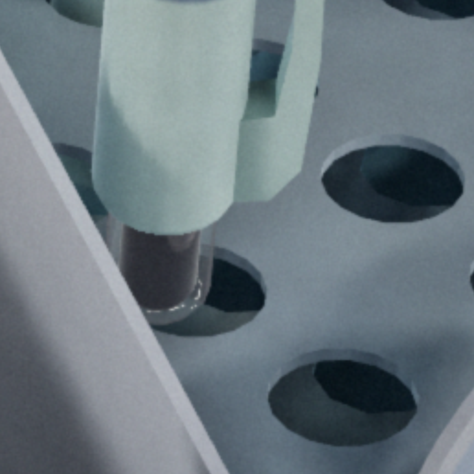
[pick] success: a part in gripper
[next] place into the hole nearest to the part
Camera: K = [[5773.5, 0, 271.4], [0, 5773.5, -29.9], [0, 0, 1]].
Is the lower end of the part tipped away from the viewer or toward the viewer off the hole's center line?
Away
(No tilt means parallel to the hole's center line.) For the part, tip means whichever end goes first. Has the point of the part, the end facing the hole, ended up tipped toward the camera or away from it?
Away from it
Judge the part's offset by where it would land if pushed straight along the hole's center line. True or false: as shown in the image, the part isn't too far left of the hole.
False
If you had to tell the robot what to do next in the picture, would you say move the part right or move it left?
I'd say move it right.
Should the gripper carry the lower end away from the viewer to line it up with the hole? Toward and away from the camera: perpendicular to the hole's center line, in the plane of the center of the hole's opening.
Yes
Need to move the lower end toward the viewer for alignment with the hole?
No
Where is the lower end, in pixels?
(155, 295)
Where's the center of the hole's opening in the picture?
(192, 291)
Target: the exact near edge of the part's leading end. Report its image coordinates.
(154, 334)
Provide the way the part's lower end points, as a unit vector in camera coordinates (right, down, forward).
[-0.07, 0.73, 0.68]
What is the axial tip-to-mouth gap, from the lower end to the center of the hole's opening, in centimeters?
0.22 cm
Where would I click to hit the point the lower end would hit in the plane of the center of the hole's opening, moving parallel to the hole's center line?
(155, 317)
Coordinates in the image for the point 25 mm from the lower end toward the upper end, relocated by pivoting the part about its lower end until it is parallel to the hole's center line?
(161, 42)
